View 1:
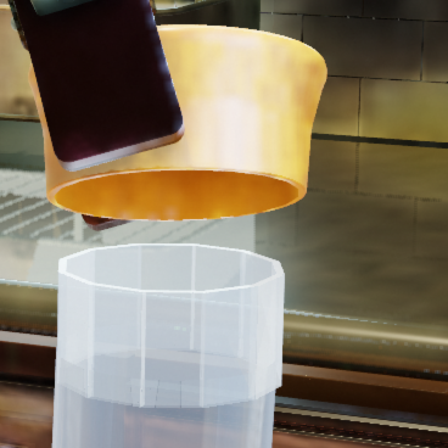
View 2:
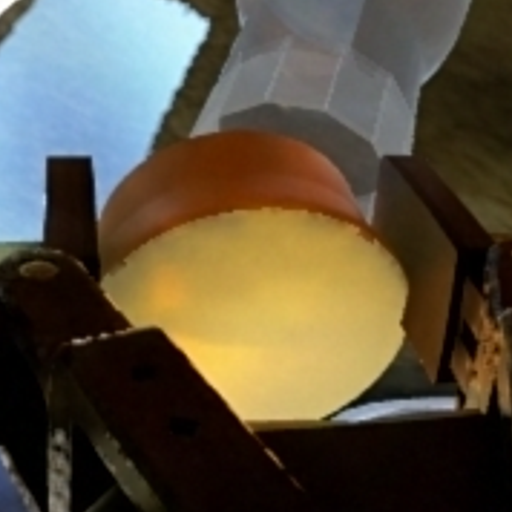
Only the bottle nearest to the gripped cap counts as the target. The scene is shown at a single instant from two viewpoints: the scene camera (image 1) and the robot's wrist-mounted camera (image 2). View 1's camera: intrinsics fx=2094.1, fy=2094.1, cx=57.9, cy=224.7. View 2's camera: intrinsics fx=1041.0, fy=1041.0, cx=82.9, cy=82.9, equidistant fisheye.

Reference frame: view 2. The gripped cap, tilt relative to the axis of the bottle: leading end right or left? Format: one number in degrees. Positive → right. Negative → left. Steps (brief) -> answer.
Leading end at [227, 238]
20 mm back along its center line: [243, 321]
If it were straight, that would be at [194, 320]
The difference has a component of 46.9 px right
At about 6.38 px/mm, that's 46.9 / 6.38 = 7.4 mm
Its back end leans asin(7.4 / 20) = 22° that way, so its leading end points left
So: -22
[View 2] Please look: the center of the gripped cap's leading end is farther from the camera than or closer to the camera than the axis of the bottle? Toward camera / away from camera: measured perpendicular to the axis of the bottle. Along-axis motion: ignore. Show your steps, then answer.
View 2: leading end at [227, 238], bottle at [290, 190]
View 1: leading end at [176, 196], bottle at [168, 266]
Let g be the gap along the axis, d the offset away from view 2's camera, and s the offset to the right in view 2
s ≈ -7.4 mm
In view 2 it looks 11.1 mm out along the axis: 0.65 g + 0.76 d + 0.02 s = 11.1
In view 1 it looks 12.2 mm out along the axis: 0.98 g - 0.04 d + 0.21 s = 12.2
Solving: g = 14.1 mm, d = 2.7 mm
So: Farther
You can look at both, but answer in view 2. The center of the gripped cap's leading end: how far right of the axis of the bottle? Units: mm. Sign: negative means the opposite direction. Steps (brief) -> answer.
Leading end at [227, 238], bottle at [290, 190]
Gap along the axis ≈ 14.2 mm
Pushed straight on, it lands at [248, 186]
Its miss has a component of 40.9 px left
Scale that way ≈ 5.55 px/mm
Offset = 40.9 / 5.55 = 7.4 mm
So: -7.4
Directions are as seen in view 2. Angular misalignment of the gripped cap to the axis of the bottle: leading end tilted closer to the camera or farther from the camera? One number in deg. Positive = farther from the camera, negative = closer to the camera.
+7
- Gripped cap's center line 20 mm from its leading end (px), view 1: [174, 84]
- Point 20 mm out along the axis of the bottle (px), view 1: [170, 156]
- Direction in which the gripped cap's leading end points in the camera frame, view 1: [0.01, 0.98, -0.19]
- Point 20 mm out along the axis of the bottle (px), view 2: [264, 265]
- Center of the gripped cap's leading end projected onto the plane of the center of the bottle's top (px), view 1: [174, 276]
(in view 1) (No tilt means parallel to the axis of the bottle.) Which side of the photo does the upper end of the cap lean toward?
The left.
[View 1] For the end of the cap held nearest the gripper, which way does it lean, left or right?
left
